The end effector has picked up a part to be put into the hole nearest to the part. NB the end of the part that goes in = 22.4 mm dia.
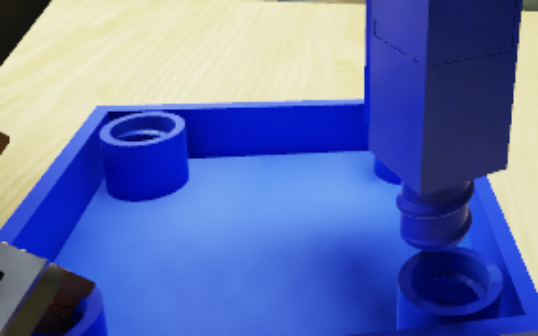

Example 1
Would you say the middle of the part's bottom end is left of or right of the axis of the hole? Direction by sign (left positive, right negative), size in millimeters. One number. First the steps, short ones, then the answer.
Bottom at (432, 232), hole at (450, 278)
Gap along the axis ≈ 11.8 mm
Pushed straight in, it lands at (431, 265)
Its miss has a component of 20.4 px left
Scale that way ≈ 3.27 px/mm
Offset = 20.4 / 3.27 = 6.2 mm
Answer: +6.2

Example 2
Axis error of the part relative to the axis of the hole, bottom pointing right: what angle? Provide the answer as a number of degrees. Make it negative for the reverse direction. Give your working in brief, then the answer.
Bottom at (432, 232)
50 mm back along its center line: (441, 80)
If it were straight, that would be at (440, 80)
The difference has a component of 0.4 px right
At about 3.57 px/mm, that's 0.4 / 3.57 = 0.1 mm
Its top leans asin(0.1 / 50) = 0° that way
Answer: 0

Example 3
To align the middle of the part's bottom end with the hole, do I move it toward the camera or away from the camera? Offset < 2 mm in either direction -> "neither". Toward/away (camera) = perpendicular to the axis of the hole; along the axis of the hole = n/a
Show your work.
Bottom at (432, 232), hole at (450, 278)
Gap along the axis ≈ 11.8 mm
Pushed straight in, it lands at (431, 265)
Its miss has a component of 12.4 px away from the camera
Scale that way ≈ 2.14 px/mm
Offset = 12.4 / 2.14 = 5.8 mm
Answer: toward
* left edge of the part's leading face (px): (399, 231)
